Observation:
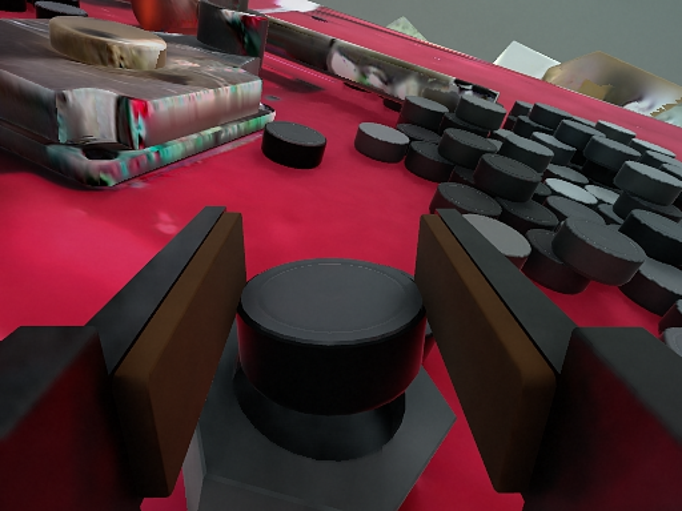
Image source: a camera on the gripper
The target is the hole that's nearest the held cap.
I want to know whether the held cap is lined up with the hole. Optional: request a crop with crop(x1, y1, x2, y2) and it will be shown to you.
crop(170, 201, 480, 511)
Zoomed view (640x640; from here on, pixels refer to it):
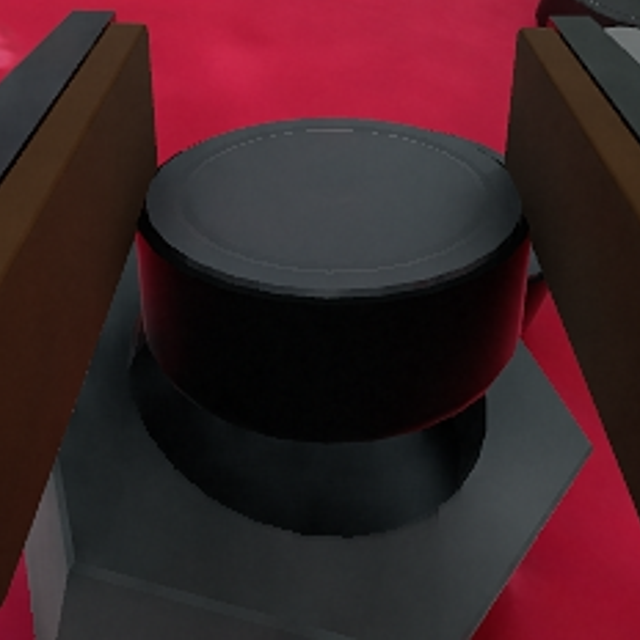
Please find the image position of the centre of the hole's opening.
(313, 364)
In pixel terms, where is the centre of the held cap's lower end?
(333, 319)
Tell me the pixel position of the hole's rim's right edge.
(486, 429)
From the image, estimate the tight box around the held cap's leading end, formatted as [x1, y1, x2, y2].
[149, 230, 516, 449]
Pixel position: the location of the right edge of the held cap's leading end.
(517, 342)
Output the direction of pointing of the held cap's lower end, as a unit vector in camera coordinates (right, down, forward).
[-0.02, 0.93, 0.37]
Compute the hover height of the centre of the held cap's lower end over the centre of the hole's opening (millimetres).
6.2 mm
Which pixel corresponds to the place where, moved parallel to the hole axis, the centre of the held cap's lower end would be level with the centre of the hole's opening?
(317, 363)
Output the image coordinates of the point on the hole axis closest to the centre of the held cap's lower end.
(329, 321)
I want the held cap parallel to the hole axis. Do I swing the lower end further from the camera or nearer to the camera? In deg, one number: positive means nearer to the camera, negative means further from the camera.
-7.9
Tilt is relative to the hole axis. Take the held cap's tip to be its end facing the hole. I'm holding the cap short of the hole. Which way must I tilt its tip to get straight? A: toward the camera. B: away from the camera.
B
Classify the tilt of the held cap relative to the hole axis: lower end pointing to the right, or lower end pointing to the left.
Right
